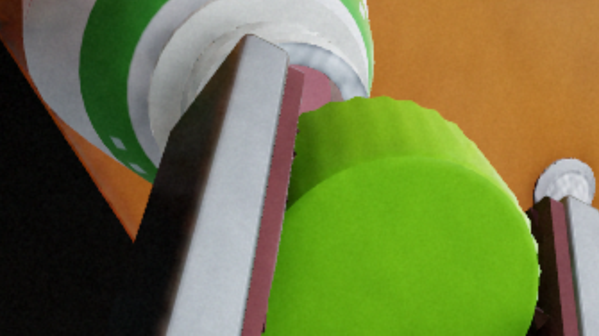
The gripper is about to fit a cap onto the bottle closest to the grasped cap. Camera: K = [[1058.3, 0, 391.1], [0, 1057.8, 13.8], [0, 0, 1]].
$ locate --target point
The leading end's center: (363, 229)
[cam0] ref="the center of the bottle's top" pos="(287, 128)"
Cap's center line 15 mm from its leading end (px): (394, 293)
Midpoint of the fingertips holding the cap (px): (390, 175)
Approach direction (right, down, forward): [-0.35, -0.22, 0.91]
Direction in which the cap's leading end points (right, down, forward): [-0.23, -0.23, 0.95]
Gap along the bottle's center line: 33 mm
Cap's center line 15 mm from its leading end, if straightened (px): (412, 290)
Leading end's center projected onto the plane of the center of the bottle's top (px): (286, 134)
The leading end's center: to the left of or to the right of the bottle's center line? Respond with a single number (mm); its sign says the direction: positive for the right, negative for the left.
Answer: 0
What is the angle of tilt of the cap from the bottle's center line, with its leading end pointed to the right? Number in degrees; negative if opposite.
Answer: 7
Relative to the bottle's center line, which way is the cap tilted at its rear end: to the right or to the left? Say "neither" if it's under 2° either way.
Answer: Left
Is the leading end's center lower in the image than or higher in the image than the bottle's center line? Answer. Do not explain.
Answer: Lower
